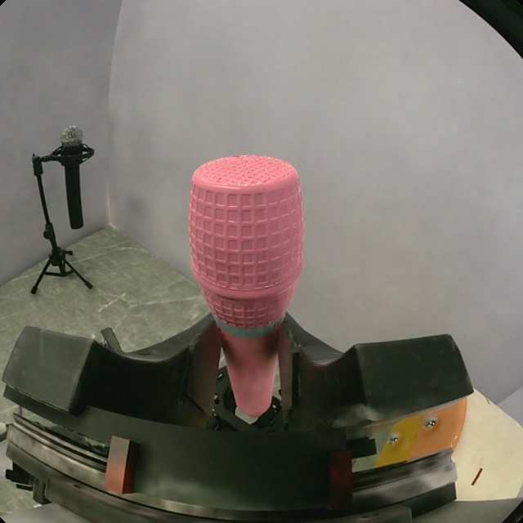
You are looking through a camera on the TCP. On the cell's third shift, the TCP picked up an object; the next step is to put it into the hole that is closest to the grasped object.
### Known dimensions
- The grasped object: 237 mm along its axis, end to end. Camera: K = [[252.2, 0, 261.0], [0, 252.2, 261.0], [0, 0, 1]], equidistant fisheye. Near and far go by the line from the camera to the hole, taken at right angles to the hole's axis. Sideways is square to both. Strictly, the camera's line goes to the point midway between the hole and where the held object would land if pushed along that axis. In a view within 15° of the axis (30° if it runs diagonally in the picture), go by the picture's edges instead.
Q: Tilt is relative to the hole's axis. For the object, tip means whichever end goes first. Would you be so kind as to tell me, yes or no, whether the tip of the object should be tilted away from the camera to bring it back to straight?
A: No

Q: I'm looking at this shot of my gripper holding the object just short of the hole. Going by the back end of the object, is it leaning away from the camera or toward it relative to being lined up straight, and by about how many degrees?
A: Toward the camera, 6°

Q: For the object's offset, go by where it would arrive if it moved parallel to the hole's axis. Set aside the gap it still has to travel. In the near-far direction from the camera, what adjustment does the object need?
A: Move it farther from the camera.

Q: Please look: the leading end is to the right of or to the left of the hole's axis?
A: Right

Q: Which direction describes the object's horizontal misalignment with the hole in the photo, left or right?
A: Right

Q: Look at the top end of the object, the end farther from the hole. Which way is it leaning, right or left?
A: Left

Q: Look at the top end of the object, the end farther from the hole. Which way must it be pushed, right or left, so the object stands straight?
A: Right
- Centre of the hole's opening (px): (247, 412)
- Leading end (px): (254, 410)
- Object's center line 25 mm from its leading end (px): (253, 403)
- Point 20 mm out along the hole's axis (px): (250, 406)
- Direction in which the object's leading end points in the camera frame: [-0.01, 0.78, 0.63]
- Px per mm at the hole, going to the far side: 0.8
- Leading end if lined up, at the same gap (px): (251, 404)
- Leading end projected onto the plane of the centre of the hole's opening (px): (249, 417)
